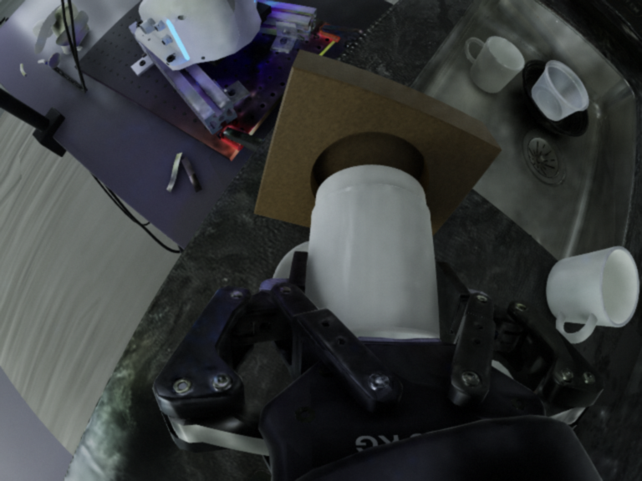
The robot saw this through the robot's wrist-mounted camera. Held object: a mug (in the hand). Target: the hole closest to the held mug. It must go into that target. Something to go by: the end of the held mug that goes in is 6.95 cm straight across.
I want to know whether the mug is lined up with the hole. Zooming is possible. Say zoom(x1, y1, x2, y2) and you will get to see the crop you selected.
zoom(260, 120, 550, 410)
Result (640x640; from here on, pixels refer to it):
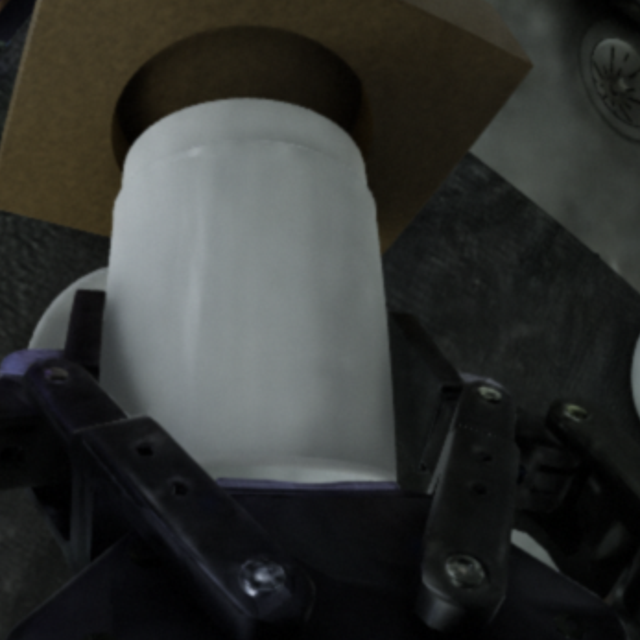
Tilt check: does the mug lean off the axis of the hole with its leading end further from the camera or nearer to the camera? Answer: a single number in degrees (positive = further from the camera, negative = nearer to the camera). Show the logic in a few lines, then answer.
Leading end at (244,175)
50 mm back along its center line: (244,345)
If it were straight, that would be at (256,322)
The difference has a component of 25.8 px further from the camera
At about 2.44 px/mm, that's 25.8 / 2.44 = 10.6 mm
Its rear end leans asin(10.6 / 50) = 12° that way, so its leading end points nearer to the camera
Final answer: -12
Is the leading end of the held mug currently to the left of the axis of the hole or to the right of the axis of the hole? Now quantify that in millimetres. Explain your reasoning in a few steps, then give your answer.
Leading end at (244,175), hole at (243,140)
Gap along the axis ≈ 10.2 mm
Pushed straight in, it lands at (241,151)
Its miss has a component of 2.5 px to the left
Scale that way ≈ 3.5 px/mm
Offset = 2.5 / 3.5 = 0.7 mm
Final answer: Left, 0.7 mm
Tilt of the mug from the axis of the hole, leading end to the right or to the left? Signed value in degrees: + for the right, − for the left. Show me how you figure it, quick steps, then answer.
Leading end at (244,175)
50 mm back along its center line: (244,345)
If it were straight, that would be at (256,322)
The difference has a component of 13.2 px to the left
At about 4.25 px/mm, that's 13.2 / 4.25 = 3.1 mm
Its rear end leans asin(3.1 / 50) = 4° that way, so its leading end points to the right
Final answer: 4
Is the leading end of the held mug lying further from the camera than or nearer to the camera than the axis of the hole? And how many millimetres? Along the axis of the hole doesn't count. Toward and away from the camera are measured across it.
Further, 4.1 mm
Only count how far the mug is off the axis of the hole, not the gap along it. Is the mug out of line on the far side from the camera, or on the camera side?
On the far side from the camera, 4.1 mm.
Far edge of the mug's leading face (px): (251,236)
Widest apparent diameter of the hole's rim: 262 px
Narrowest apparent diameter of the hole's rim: 205 px
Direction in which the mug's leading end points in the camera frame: [0.07, -0.88, 0.47]
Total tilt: 13°
